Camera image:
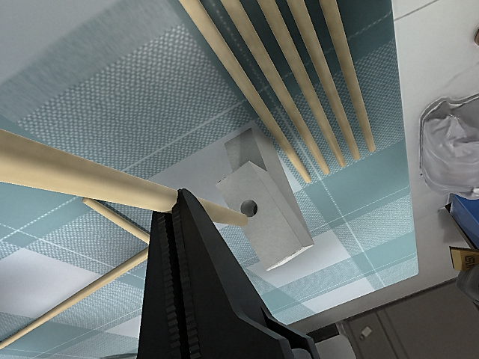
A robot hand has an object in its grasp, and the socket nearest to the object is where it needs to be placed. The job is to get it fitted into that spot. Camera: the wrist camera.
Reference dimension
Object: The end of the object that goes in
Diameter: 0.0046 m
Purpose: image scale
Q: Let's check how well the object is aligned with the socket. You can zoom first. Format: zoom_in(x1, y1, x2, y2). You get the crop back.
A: zoom_in(180, 160, 280, 260)
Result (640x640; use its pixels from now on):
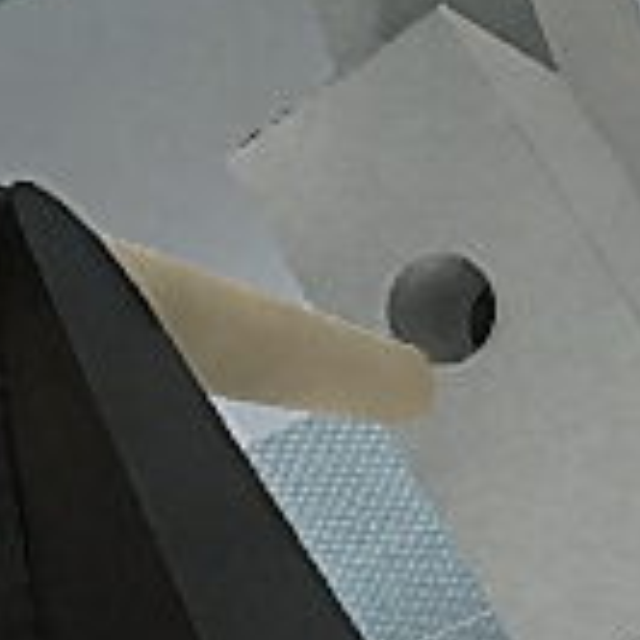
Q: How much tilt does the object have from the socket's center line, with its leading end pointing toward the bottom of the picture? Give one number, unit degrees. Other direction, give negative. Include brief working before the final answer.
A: Leading end at (399, 385)
20 mm back along its center line: (238, 343)
If it were straight, that would be at (248, 373)
The difference has a component of 28.7 px toward the top of the picture
At about 24.34 px/mm, that's 28.7 / 24.34 = 1.2 mm
Its tail end leans asin(1.2 / 20) = 3° that way, so its leading end points toward the bottom of the picture
So: +3
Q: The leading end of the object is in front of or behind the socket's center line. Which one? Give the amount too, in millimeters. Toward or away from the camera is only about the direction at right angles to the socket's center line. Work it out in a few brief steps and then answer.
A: Leading end at (399, 385), socket at (441, 309)
Gap along the axis ≈ 16.9 mm
Pushed straight in, it lands at (493, 393)
Its miss has a component of 63.4 px toward the viewer
Scale that way ≈ 17.18 px/mm
Offset = 63.4 / 17.18 = 3.7 mm
So: 3.7 mm in front
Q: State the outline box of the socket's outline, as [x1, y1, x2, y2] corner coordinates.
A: [386, 252, 496, 366]
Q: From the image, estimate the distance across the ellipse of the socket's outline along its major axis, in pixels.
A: 114
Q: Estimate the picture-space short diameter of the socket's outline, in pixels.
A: 109
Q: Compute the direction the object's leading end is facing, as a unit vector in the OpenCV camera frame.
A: [0.34, 0.19, 0.92]
